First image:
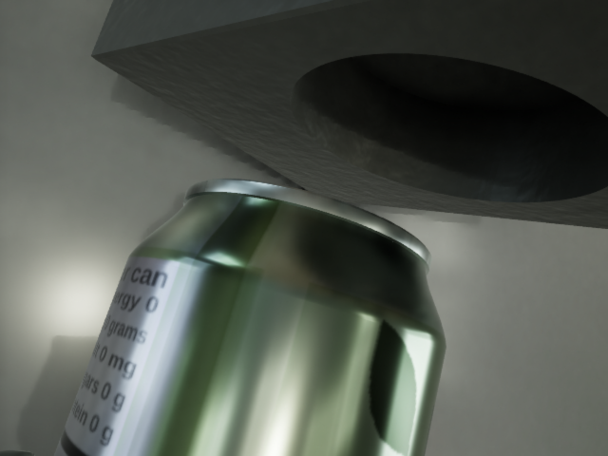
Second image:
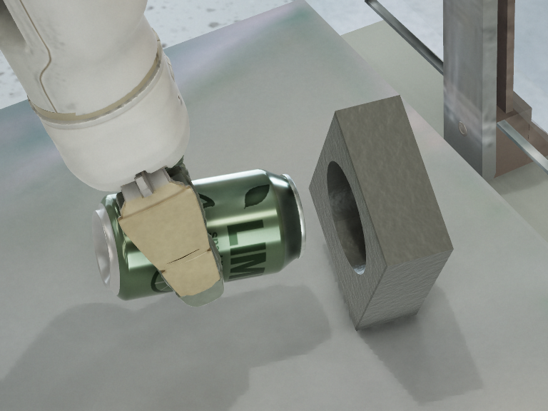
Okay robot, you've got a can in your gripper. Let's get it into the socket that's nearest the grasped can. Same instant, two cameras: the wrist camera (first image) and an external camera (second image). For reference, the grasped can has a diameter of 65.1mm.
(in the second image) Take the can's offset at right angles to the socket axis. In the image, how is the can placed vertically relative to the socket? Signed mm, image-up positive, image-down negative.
+8.9 mm
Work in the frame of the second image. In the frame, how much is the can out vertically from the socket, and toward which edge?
8.9 mm, toward the top edge
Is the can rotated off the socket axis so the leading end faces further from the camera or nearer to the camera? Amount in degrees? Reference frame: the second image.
further, 3°
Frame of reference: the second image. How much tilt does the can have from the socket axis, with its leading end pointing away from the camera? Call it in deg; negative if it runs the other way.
3
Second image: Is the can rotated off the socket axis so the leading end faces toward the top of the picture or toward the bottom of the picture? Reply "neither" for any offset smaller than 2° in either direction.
down
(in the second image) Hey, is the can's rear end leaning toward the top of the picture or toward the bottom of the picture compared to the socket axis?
up
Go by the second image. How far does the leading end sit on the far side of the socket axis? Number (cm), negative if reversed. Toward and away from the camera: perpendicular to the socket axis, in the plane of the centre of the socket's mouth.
2.15
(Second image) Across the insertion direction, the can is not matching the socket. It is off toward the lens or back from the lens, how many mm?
Back from the lens, 21.5 mm.
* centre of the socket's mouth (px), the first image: (442, 145)
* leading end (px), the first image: (307, 230)
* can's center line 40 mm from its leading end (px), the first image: (252, 421)
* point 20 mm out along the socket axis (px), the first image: (419, 230)
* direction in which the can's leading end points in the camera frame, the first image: [0.27, -0.93, 0.25]
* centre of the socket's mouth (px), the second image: (346, 217)
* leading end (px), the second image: (293, 216)
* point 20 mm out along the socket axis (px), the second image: (314, 225)
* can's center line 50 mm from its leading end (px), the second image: (214, 230)
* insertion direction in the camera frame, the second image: [0.95, -0.24, 0.20]
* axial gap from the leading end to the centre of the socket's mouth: 2.71 cm
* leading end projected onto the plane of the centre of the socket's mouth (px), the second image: (334, 205)
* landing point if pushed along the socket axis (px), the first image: (342, 116)
